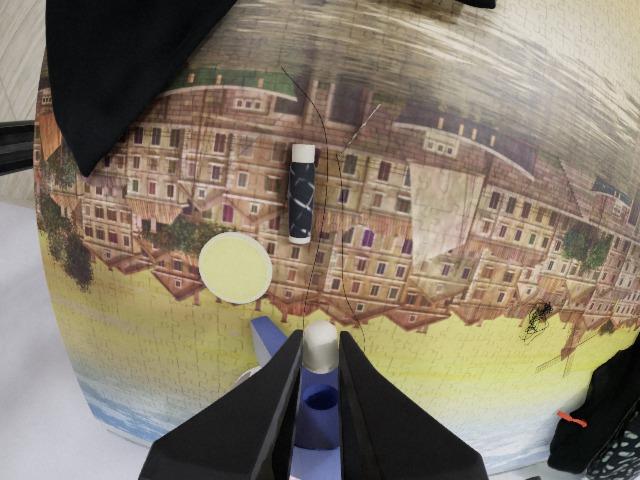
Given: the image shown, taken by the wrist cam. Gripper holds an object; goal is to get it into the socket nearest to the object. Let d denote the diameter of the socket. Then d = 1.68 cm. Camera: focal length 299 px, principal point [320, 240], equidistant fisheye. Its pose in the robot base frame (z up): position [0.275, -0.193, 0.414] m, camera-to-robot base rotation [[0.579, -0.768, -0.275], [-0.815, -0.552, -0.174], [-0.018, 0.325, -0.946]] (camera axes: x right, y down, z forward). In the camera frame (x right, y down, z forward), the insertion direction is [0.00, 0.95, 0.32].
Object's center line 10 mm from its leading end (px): [320, 341]
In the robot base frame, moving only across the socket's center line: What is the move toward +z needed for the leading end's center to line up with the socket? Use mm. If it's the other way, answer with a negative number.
-5
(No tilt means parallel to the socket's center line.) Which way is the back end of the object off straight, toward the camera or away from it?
Toward the camera, by 12°.
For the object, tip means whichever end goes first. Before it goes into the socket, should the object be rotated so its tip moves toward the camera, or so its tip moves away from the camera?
It should be rotated so its tip moves toward the camera.
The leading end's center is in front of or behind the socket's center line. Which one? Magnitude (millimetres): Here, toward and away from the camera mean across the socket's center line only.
In front, 5 mm
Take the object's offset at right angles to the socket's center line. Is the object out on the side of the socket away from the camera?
No
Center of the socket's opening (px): [321, 396]
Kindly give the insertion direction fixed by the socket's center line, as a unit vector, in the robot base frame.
[-0.82, -0.58, 0.00]
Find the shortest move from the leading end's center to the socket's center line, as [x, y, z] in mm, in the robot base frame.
[0.1, -0.2, -5.0]
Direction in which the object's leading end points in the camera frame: [0.01, 0.86, 0.51]
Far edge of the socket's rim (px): [321, 383]
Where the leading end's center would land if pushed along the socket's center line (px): [320, 404]
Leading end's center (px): [320, 357]
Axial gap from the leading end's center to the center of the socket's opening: 29 mm
